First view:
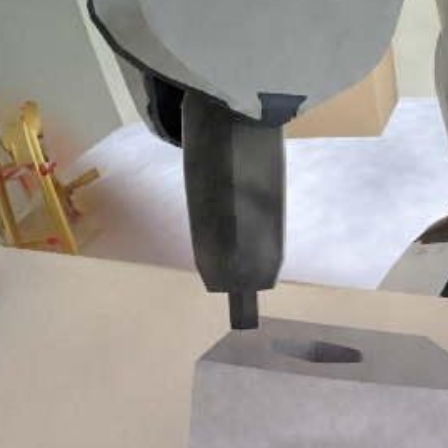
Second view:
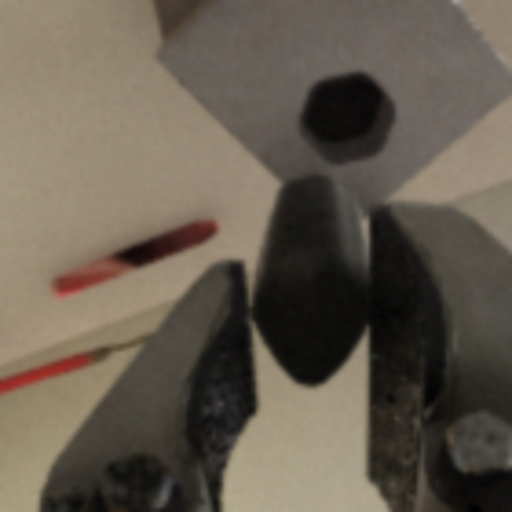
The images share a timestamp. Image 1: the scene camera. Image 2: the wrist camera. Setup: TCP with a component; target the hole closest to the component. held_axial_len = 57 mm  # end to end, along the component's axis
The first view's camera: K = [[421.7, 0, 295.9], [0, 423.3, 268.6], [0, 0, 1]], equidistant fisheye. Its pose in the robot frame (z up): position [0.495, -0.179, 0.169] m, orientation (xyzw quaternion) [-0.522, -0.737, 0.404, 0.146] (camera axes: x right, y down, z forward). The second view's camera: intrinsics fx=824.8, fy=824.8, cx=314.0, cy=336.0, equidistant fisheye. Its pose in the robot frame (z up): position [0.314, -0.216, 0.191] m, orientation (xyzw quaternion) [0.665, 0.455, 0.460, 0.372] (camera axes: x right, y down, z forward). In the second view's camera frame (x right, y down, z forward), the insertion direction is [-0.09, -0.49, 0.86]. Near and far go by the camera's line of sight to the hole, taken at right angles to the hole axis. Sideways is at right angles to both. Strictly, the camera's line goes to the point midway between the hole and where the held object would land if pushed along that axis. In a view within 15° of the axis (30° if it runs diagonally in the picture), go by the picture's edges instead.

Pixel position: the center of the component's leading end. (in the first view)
x=245, y=326
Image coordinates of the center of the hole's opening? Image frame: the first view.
x=316, y=350
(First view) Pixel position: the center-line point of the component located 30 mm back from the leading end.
x=236, y=159
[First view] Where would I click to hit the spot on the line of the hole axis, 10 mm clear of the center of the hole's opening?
x=323, y=298
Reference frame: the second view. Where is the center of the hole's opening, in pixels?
x=347, y=119
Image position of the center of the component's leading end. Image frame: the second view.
x=314, y=184
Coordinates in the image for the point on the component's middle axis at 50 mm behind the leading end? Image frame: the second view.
x=311, y=346
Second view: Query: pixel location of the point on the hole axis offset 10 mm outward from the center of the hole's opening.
x=354, y=132
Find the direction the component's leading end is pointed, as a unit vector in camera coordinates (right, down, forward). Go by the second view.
[0.01, -0.62, 0.78]
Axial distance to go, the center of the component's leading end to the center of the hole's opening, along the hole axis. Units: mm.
3.5 mm
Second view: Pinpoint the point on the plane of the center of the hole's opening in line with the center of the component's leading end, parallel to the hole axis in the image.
x=312, y=179
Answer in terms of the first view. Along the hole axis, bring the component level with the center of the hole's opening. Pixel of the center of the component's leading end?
x=243, y=345
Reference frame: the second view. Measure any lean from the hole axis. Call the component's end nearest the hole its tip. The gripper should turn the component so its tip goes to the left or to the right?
So the tip goes to the left.
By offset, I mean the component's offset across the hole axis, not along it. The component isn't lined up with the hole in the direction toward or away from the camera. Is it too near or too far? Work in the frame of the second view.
Too far
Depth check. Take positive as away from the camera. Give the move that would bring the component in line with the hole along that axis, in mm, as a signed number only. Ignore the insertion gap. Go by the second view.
-9.2
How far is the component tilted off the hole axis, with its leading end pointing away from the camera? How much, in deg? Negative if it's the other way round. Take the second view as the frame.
-6
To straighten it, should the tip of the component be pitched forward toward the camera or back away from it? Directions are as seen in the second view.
The tip should be pitched back away from the camera.
